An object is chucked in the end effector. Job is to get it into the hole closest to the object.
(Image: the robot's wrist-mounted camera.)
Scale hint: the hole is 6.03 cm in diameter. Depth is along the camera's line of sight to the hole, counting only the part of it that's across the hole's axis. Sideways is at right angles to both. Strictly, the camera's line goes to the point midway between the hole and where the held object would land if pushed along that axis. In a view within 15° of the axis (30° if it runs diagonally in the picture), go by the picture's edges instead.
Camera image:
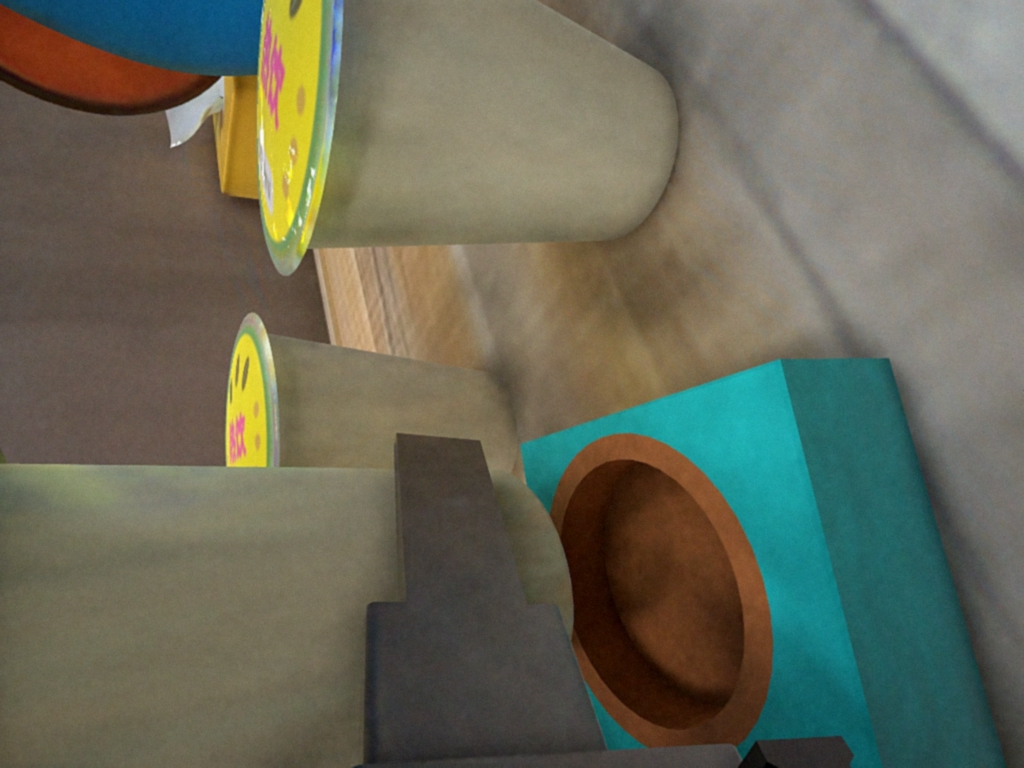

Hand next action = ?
Move the object 9.6 mm down in the image and 24.3 mm toward the camera. Then push it straight in.
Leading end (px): x=514, y=575
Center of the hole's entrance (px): x=635, y=588
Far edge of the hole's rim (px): x=565, y=601
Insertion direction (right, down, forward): [0.85, -0.03, 0.52]
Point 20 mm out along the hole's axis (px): x=567, y=606
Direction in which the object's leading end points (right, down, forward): [0.86, -0.05, 0.51]
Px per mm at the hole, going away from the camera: 2.7
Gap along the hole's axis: 17.5 mm
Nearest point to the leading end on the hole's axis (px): x=576, y=603
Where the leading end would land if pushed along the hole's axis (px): x=568, y=563
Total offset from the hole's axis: 26.1 mm
